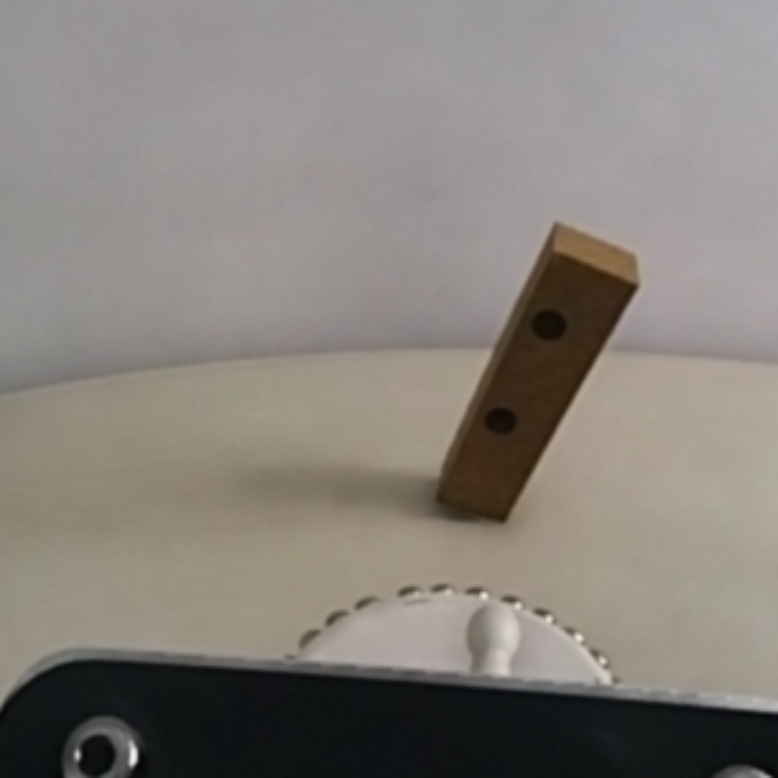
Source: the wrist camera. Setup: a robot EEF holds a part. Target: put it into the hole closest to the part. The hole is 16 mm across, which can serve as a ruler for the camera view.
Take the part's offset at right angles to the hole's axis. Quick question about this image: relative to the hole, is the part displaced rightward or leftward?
It's displaced leftward.
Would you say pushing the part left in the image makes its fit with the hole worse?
Yes
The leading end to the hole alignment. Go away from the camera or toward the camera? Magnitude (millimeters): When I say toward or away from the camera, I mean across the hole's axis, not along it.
6.1 mm away
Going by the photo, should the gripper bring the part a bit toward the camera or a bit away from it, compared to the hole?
A bit away from the camera, 6.1 mm.
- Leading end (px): x=494, y=606
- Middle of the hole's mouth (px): x=548, y=325
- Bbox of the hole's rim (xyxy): [531, 310, 566, 340]
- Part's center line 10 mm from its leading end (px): x=492, y=637
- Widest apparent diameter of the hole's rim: 36 px
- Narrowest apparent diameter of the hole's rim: 30 px
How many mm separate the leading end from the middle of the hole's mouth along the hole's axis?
Hard to tell from this far: about 149 to 187 mm. A closer look would help.
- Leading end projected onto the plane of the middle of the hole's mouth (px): x=527, y=312
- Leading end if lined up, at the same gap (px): x=528, y=622
